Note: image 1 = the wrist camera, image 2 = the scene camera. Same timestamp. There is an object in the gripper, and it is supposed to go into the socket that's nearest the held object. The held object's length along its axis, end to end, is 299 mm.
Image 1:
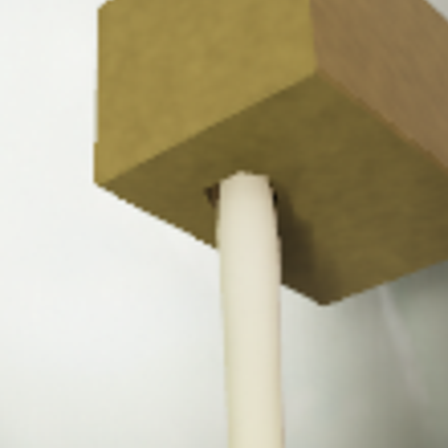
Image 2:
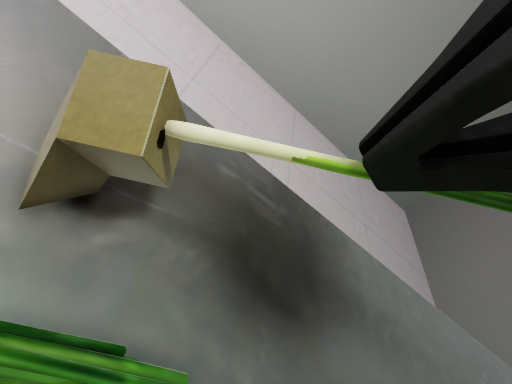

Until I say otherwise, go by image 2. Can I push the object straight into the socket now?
Not yet. Move the object 5.0 mm down in the image and 2.5 mm away from the camera. Then slide it straight in.
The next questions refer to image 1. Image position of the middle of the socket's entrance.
[241, 195]
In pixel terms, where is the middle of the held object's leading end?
[245, 177]
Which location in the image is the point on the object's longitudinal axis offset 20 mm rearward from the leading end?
[252, 335]
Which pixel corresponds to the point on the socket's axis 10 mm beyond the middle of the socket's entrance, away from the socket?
[245, 270]
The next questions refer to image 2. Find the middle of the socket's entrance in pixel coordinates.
[161, 140]
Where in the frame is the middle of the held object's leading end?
[164, 126]
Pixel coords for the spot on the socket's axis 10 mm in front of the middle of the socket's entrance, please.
[188, 146]
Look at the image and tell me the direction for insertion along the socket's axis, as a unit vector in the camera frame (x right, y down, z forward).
[-0.98, -0.22, -0.01]
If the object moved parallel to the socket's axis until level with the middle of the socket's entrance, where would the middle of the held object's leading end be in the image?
[161, 125]
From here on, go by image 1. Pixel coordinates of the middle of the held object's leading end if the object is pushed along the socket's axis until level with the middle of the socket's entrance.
[245, 169]
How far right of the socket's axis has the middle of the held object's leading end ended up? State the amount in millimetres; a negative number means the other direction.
0.6
